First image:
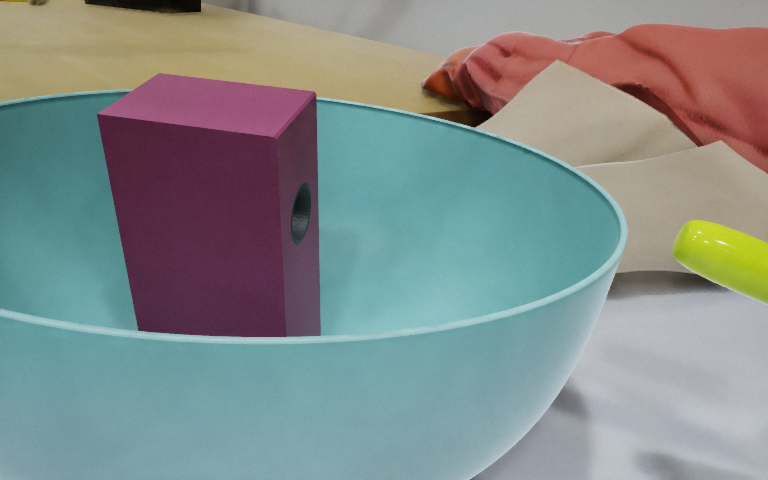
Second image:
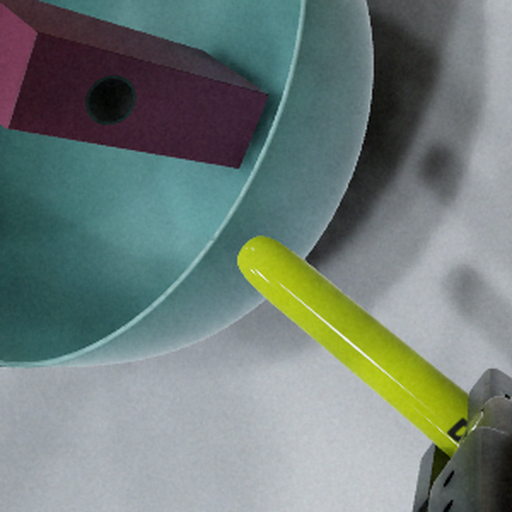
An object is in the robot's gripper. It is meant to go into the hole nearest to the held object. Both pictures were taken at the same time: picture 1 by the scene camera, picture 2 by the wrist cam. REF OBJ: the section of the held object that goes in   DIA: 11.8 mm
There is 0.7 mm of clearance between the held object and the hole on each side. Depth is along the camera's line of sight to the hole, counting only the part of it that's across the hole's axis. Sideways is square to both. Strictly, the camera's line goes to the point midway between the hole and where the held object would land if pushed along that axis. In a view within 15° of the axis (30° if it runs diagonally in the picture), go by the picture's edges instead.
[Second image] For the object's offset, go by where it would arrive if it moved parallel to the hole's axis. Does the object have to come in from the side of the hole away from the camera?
No
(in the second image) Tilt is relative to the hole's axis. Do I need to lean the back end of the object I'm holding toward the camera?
Yes.
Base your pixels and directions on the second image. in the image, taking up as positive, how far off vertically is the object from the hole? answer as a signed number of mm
-6.2 mm
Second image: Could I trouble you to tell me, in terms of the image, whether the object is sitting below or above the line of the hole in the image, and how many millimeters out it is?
Below, 6.2 mm
